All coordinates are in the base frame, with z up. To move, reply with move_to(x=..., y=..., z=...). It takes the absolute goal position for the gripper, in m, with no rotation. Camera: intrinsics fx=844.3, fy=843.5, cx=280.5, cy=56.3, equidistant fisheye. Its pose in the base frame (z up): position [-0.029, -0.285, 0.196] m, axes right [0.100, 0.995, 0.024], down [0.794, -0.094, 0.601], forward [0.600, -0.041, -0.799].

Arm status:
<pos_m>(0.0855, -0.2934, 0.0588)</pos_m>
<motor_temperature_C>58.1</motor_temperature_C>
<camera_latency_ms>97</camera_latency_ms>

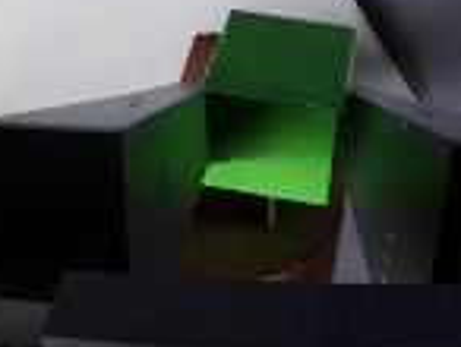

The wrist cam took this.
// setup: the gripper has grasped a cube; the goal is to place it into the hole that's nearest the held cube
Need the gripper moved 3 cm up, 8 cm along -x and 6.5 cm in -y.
move_to(x=0.0055, y=-0.3584, z=0.0888)

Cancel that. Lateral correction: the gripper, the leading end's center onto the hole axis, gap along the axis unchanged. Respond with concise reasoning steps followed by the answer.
Now at (0.0855, -0.2934, 0.0588)
Move by (-0.0022, -0.0145, -0.0043)
x: 0.0855 - 0.0022 = 0.0833
y: -0.2934 - 0.0145 = -0.3079
z: 0.0588 - 0.0043 = 0.0545
So: move_to(x=0.0833, y=-0.3079, z=0.0545)
